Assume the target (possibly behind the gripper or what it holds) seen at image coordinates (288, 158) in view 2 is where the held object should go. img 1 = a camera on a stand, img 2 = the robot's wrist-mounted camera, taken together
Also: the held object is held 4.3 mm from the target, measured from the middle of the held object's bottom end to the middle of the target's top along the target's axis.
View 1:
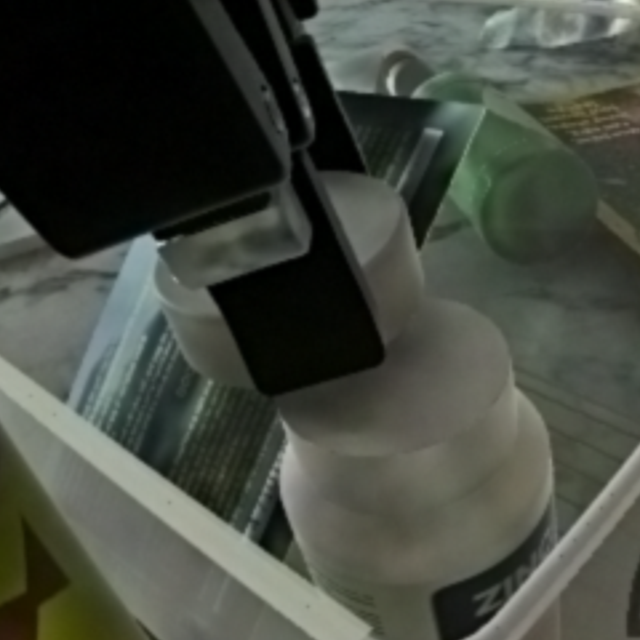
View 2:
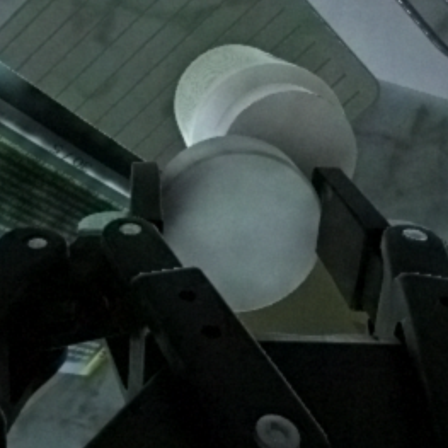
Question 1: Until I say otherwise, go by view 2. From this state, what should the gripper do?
Move the held object 18.2 mm to the right and 14.8 mm toward the top of the picture. Then guide it straight on.
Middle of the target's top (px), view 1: [390, 368]
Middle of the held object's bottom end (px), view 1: [299, 304]
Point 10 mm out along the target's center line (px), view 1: [378, 322]
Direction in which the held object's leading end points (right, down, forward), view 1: [0.33, 0.70, 0.64]
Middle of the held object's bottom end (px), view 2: [228, 212]
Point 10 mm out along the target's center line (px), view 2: [298, 168]
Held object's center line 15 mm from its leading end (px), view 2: [237, 233]
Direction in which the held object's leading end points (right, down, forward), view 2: [-0.01, -0.22, 0.98]
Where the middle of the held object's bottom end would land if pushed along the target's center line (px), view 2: [225, 207]
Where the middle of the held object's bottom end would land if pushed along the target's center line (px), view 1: [305, 322]

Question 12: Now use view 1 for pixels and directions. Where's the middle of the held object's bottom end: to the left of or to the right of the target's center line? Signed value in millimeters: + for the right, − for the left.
-12.2

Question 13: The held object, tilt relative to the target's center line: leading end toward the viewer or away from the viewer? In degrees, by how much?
Toward, 1.0 deg

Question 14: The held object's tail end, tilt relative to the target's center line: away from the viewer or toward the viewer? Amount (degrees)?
Away, 1.0 deg
